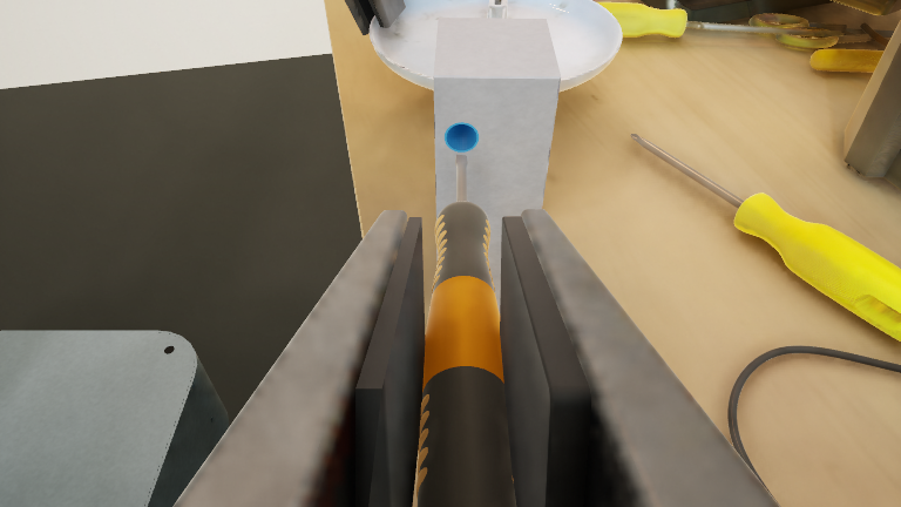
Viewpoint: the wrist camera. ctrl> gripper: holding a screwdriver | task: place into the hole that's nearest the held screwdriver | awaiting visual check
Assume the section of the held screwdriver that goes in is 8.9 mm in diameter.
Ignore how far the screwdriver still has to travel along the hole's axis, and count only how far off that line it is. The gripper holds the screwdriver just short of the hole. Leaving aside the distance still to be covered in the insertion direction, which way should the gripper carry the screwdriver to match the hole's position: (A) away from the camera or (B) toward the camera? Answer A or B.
A
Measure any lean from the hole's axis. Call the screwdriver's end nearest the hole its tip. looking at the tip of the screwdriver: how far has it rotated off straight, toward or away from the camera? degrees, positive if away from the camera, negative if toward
+11.5°
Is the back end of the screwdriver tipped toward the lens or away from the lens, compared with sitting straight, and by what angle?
Toward the lens, 11.5°
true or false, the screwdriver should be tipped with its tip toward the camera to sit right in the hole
true
